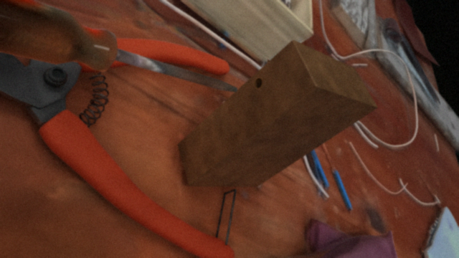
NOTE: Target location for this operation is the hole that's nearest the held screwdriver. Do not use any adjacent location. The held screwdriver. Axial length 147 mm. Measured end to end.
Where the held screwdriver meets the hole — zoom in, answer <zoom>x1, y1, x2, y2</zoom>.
<zoom>180, 40, 280, 140</zoom>
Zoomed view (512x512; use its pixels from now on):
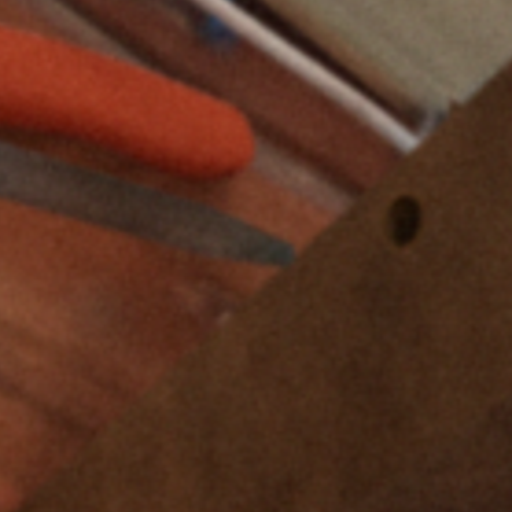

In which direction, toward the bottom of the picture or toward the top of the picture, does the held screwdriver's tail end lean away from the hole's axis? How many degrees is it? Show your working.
Leading end at [285, 255]
30 mm back along its center line: [39, 184]
If it were straight, that would be at [33, 189]
The difference has a component of 6.1 px toward the top of the picture
At about 12.14 px/mm, that's 6.1 / 12.14 = 0.5 mm
Its tail end leans asin(0.5 / 30) = 1° that way, so its leading end points toward the bottom of the picture
=> 1° up

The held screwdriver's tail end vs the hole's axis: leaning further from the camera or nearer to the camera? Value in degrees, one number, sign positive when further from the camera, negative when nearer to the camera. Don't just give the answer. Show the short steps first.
Leading end at [285, 255]
30 mm back along its center line: [39, 184]
If it were straight, that would be at [33, 189]
The difference has a component of 4.6 px nearer to the camera
At about 7.24 px/mm, that's 4.6 / 7.24 = 0.6 mm
Its tail end leans asin(0.6 / 30) = 1° that way, so its leading end points further from the camera
=> -1

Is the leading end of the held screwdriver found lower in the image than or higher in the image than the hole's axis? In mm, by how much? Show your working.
Leading end at [285, 255], hole at [402, 220]
Gap along the axis ≈ 14.8 mm
Pushed straight in, it lands at [390, 282]
Its miss has a component of 62.8 px toward the bottom of the picture
Scale that way ≈ 10.19 px/mm
Offset = 62.8 / 10.19 = 6.2 mm
=> 6.2 mm lower
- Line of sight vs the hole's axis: 43°
